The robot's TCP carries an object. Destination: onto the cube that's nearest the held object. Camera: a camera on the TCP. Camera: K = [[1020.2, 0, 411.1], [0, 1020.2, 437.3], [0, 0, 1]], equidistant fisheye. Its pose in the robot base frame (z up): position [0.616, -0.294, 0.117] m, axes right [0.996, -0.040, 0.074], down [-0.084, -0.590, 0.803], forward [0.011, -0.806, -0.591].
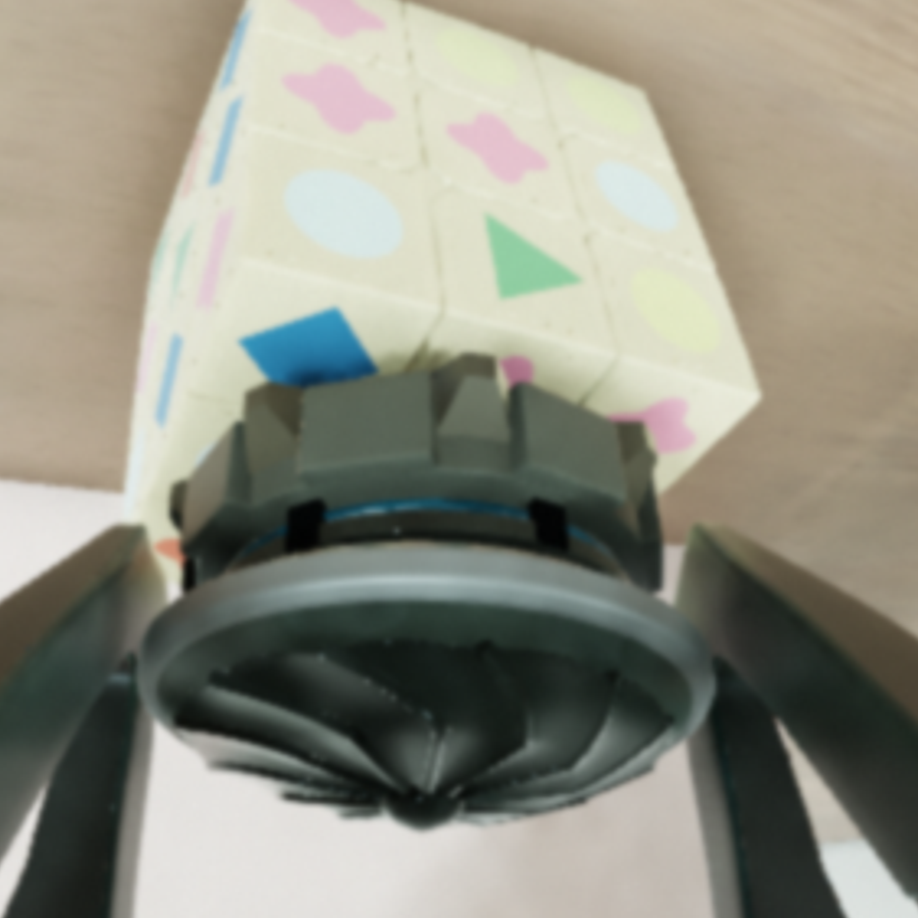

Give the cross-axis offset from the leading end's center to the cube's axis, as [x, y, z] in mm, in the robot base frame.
[-0.6, -6.6, 0.0]
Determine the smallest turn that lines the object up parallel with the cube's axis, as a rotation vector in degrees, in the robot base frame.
[0, 4, 0]
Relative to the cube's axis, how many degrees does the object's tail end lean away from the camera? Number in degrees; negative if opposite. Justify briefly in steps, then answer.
If it were straight, the object would be seen about 58° from end-on
It's seen about 58° from end-on
Its tail end leans 58 - 58 = 0°
Final answer: 0
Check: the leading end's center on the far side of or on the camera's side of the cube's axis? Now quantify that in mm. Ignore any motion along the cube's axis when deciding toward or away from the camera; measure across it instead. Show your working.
Leading end at (421, 509), cube at (413, 498)
Gap along the axis ≈ 5.8 mm
Pushed straight on, it lands at (416, 463)
Its miss has a component of 34.3 px towards the camera
Scale that way ≈ 5.19 px/mm
Offset = 34.3 / 5.19 = 6.6 mm
Final answer: camera's side, 6.6 mm
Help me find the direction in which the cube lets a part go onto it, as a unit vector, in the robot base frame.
[0.00, 0.00, -1.00]
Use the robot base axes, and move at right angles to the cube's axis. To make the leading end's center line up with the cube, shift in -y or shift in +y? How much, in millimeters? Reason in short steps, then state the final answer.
Move right ≈ -0.7 mm, along [1.00, 0.01, 0.00]
Move away from the camera ≈ 6.6 mm, along [0.01, -1.00, 0.00]
y: -0.7 × 0.01 + 6.6 × -1.0 = -6.6 mm
Final answer: -y, 6.6 mm
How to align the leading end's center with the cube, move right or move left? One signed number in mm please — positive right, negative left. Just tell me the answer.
-0.7
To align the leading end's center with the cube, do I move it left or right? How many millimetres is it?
left, 0.7 mm
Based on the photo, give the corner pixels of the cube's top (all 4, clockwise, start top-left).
(239, 259), (768, 398), (513, 633), (113, 577)
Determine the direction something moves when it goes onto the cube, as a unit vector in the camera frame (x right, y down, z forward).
[-0.07, -0.80, 0.59]
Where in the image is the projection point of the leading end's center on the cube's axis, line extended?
(417, 543)
